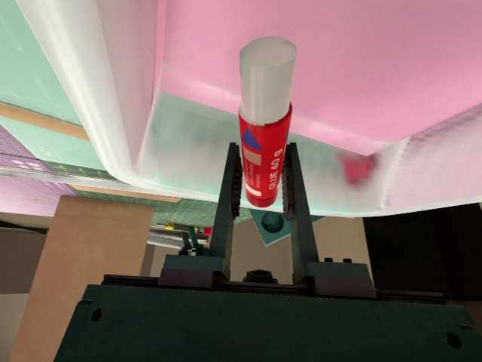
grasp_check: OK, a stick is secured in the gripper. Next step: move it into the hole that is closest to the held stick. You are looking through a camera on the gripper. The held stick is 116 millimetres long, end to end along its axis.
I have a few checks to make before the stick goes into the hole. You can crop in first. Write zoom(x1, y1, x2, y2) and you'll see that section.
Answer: zoom(190, 70, 360, 240)
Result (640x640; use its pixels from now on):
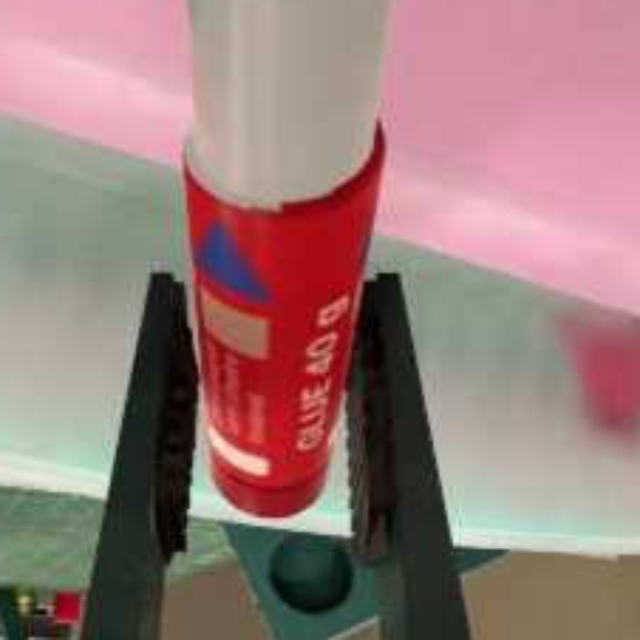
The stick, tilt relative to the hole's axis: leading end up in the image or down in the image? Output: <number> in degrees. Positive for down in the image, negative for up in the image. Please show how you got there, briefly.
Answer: Leading end at [268, 464]
50 mm back along its center line: [260, 323]
If it were straight, that would be at [256, 374]
The difference has a component of 53.4 px up in the image
At about 5.15 px/mm, that's 53.4 / 5.15 = 10.4 mm
Its tail end leans asin(10.4 / 50) = 12° that way, so its leading end points down in the image
Final answer: 12
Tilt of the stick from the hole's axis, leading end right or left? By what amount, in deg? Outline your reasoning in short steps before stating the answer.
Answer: Leading end at [268, 464]
50 mm back along its center line: [260, 323]
If it were straight, that would be at [256, 374]
The difference has a component of 5.6 px right
At about 5.72 px/mm, that's 5.6 / 5.72 = 1.0 mm
Its tail end leans asin(1.0 / 50) = 1° that way, so its leading end points left
Final answer: Left, 1 degree
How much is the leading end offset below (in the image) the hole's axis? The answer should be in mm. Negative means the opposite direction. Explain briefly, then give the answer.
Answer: Leading end at [268, 464], hole at [309, 568]
Gap along the axis ≈ 103.4 mm
Pushed straight in, it lands at [280, 555]
Its miss has a component of 14.2 px up in the image
Scale that way ≈ 2.86 px/mm
Offset = 14.2 / 2.86 = 5.0 mm
Final answer: -5.0
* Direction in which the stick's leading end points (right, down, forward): [0.11, 0.55, 0.83]
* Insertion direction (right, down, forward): [0.13, 0.36, 0.92]
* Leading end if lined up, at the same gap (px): [313, 483]
